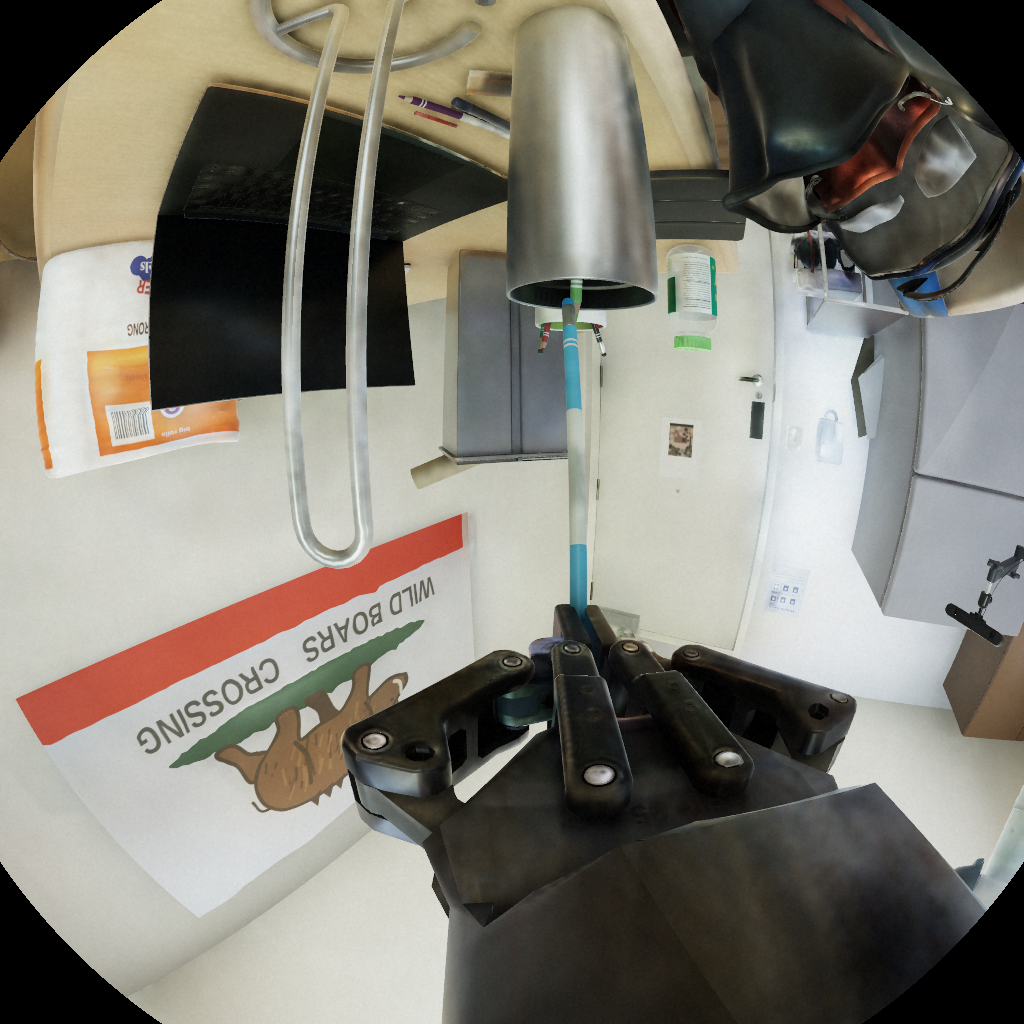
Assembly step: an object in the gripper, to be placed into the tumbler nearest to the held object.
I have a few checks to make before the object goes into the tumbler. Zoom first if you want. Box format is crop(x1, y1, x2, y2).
crop(430, 110, 770, 450)
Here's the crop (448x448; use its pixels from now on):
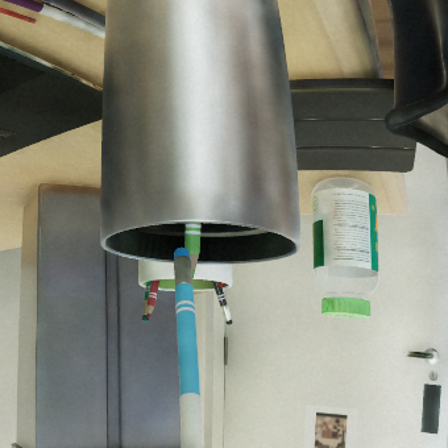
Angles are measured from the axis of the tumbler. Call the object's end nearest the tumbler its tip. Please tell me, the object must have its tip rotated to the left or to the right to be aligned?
To the right.
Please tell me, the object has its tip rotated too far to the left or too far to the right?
Too far to the left.
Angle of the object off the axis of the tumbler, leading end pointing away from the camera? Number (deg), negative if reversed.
32
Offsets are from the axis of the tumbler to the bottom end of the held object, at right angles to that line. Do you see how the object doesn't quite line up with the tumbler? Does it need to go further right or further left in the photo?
It needs to go further right.
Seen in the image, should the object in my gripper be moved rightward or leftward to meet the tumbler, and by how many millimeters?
Rightward, 7.5 mm
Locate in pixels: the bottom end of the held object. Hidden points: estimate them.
[181, 251]
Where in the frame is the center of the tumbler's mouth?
[200, 246]
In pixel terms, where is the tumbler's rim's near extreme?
[202, 222]
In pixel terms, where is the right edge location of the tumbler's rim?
[295, 251]
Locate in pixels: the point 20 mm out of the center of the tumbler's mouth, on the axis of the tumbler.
[200, 294]
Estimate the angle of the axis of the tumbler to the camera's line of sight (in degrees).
78 degrees
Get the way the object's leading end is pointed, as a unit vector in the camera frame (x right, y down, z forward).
[0.02, -0.96, 0.27]
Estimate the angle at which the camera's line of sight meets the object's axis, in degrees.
46 degrees
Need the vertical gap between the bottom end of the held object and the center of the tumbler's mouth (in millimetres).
2.2 mm
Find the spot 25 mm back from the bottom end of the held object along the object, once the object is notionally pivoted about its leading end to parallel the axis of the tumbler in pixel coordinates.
[181, 311]
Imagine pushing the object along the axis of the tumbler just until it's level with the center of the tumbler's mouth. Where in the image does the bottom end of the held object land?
[181, 246]
